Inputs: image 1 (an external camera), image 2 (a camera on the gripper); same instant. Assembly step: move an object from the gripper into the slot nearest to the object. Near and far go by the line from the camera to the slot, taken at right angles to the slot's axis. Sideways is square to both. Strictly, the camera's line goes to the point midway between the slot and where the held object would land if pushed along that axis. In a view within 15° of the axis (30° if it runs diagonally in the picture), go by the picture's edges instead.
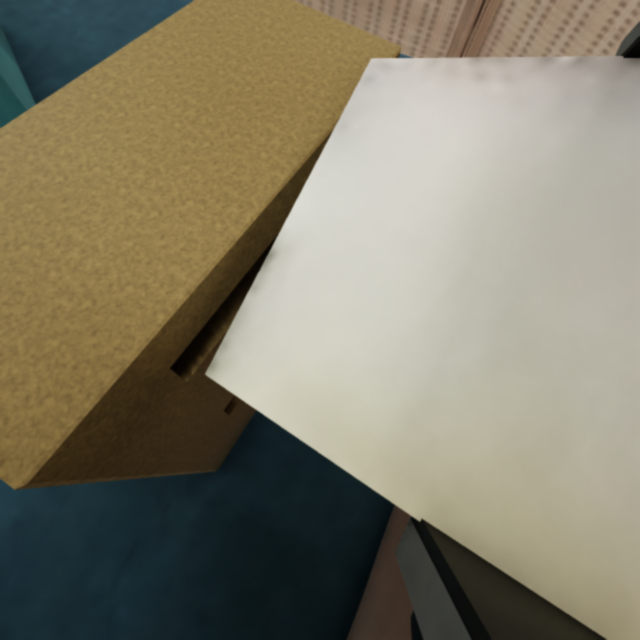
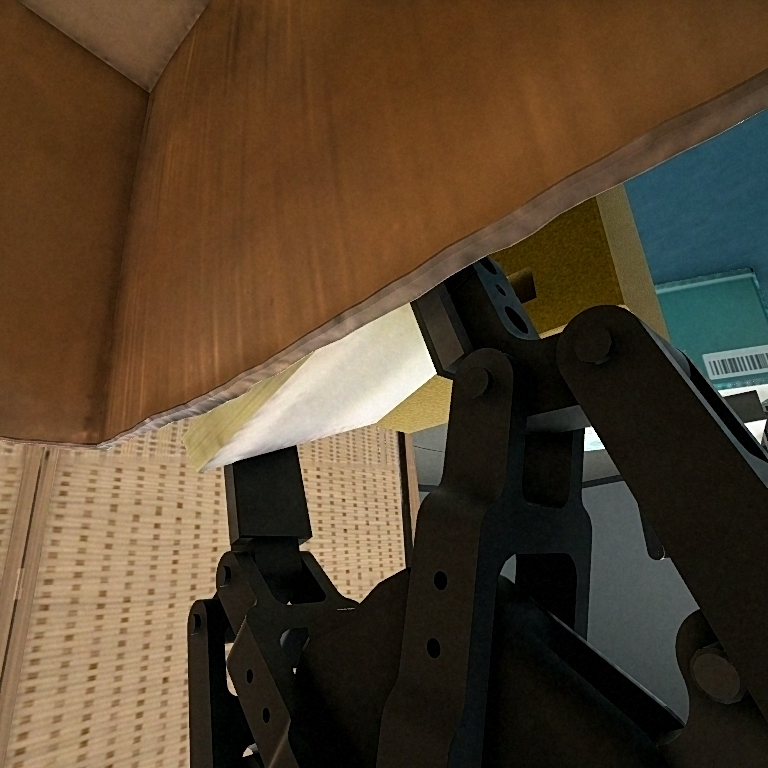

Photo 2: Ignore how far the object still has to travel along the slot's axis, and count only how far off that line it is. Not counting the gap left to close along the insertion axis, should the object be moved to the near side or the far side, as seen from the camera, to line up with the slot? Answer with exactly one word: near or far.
far
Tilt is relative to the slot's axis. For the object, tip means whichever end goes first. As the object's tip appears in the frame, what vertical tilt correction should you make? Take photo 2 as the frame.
Tip tilted down
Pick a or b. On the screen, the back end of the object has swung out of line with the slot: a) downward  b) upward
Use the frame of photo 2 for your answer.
a
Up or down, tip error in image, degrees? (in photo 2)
Up 14°
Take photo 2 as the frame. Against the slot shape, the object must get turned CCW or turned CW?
CW
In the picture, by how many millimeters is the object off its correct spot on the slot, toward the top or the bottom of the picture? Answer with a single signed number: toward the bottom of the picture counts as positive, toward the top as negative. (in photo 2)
+13.0 mm
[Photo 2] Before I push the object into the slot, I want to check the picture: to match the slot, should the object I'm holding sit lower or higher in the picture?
higher
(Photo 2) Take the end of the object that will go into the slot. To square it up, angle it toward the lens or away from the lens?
Toward the lens
